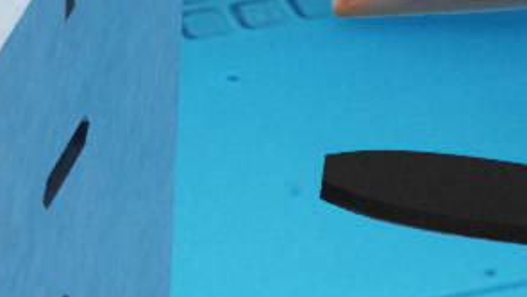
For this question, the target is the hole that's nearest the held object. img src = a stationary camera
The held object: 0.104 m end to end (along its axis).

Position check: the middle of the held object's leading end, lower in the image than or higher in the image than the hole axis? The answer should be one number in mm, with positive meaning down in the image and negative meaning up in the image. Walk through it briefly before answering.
Leading end at (322, 176), hole at (66, 161)
Gap along the axis ≈ 24.0 mm
Pushed straight in, it lands at (77, 123)
Its miss has a component of 39.5 px up in the image
Scale that way ≈ 10.5 px/mm
Offset = 39.5 / 10.5 = 3.8 mm
Final answer: -3.8

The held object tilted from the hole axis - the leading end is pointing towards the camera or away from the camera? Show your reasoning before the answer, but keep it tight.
If it were straight, the held object would be seen about 79° from end-on
It's seen about 90° from end-on
Its rear end leans 90 - 79 = 11° away from the camera, so its leading end points towards the camera
Final answer: towards

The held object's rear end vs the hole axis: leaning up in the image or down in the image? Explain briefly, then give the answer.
Leading end at (322, 176)
10 mm back along its center line: (429, 191)
If it were straight, that would be at (426, 199)
The difference has a component of 8.3 px up in the image
At about 10.76 px/mm, that's 8.3 / 10.76 = 0.8 mm
Its rear end leans asin(0.8 / 10) = 5° that way, so its leading end points down in the image
Final answer: up
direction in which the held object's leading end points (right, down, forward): [-0.98, -0.13, 0.15]
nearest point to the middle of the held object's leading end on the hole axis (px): (311, 215)
